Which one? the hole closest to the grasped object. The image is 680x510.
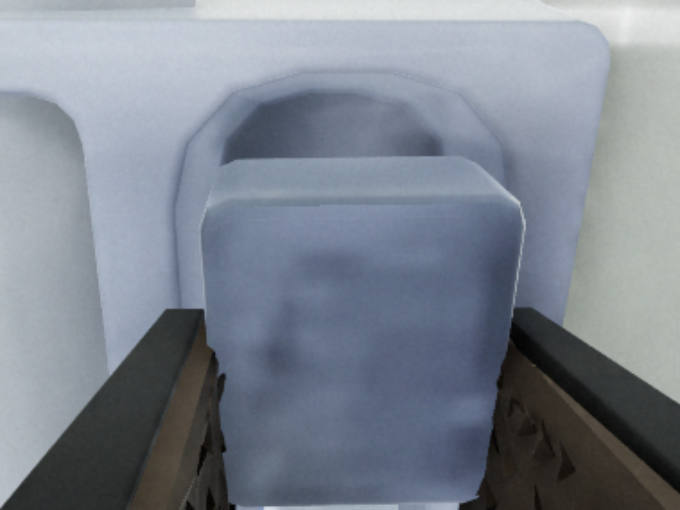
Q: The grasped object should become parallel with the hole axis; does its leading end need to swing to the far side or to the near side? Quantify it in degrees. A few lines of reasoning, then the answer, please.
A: Leading end at (343, 299)
10 mm back along its center line: (351, 338)
If it were straight, that would be at (350, 334)
The difference has a component of 4.2 px to the far side
At about 9.2 px/mm, that's 4.2 / 9.2 = 0.5 mm
Its back end leans asin(0.5 / 10) = 3° that way, so its leading end points to the near side
Answer: far side, 3°
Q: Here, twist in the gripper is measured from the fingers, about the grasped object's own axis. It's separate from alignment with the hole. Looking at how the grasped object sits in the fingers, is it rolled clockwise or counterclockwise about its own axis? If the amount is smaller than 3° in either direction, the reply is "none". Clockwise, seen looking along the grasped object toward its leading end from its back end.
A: none
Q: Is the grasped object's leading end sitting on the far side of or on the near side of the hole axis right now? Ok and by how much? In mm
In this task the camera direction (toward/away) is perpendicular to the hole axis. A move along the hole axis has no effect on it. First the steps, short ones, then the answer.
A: Leading end at (343, 299), hole at (341, 276)
Gap along the axis ≈ 3.5 mm
Pushed straight in, it lands at (341, 289)
Its miss has a component of 12.8 px to the far side
Scale that way ≈ 8.2 px/mm
Offset = 12.8 / 8.2 = 1.6 mm
Answer: far side, 1.6 mm
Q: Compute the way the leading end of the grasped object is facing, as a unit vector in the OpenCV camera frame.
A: [-0.02, -0.48, 0.88]
